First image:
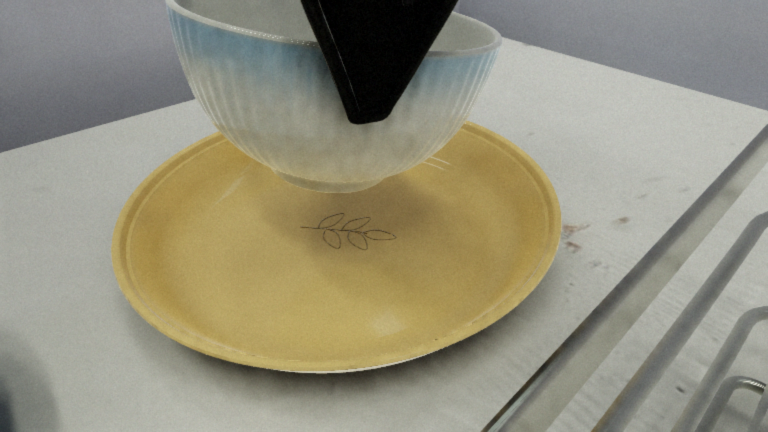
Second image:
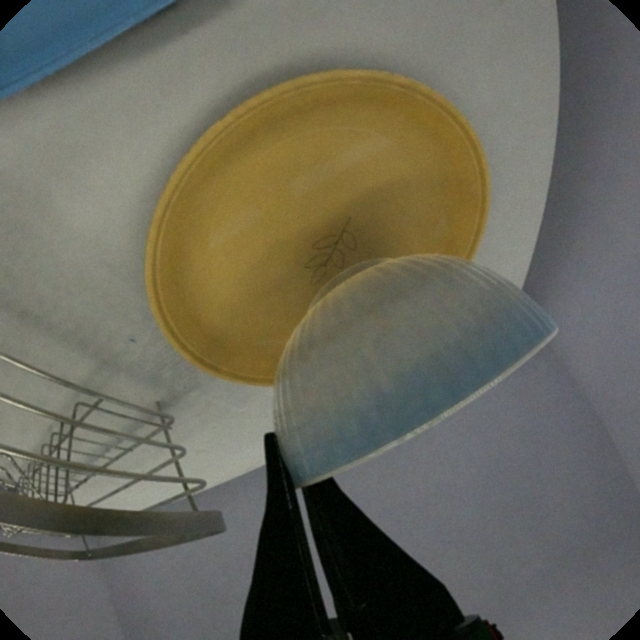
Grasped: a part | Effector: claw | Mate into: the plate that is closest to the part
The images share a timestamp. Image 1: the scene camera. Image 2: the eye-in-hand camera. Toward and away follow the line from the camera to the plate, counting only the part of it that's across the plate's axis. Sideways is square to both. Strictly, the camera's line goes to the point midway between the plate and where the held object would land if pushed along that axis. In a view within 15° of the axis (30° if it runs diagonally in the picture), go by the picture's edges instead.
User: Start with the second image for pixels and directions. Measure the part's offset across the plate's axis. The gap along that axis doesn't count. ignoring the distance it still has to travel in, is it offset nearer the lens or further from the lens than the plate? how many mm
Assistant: nearer the lens, 8 mm
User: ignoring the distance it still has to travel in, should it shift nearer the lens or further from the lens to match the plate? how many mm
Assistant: further from the lens, 8 mm
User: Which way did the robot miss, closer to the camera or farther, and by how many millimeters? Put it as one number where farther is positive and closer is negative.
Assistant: -8 mm
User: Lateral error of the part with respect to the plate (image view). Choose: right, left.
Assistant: Left
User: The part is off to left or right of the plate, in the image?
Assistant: Left
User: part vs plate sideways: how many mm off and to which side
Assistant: 3 mm, left
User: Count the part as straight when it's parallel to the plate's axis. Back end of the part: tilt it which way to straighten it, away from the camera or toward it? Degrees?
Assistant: Toward the camera, 10°
